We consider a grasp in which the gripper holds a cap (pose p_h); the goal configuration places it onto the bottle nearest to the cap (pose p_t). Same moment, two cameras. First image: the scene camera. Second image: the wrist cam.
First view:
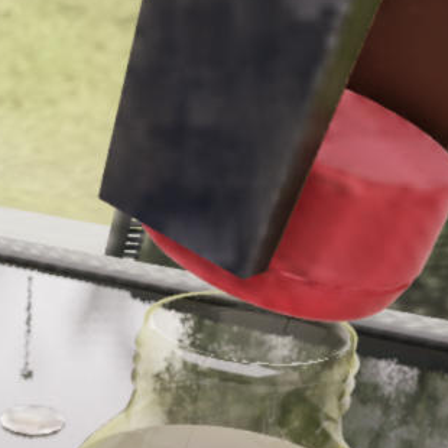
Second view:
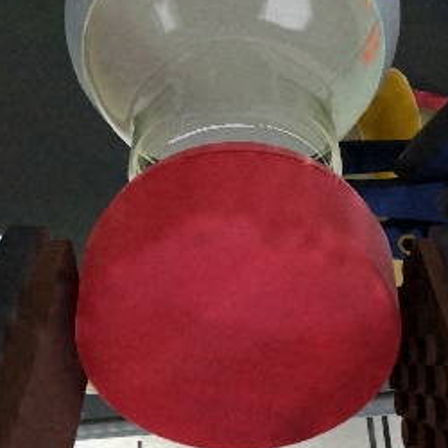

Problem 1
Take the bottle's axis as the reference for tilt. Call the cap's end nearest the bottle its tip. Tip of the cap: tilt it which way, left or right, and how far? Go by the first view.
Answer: 16° to the right

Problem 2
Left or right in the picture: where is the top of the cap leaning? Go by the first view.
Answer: Right

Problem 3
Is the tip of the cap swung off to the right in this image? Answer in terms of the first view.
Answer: No.

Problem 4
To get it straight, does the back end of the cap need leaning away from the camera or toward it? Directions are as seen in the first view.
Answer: Away from the camera
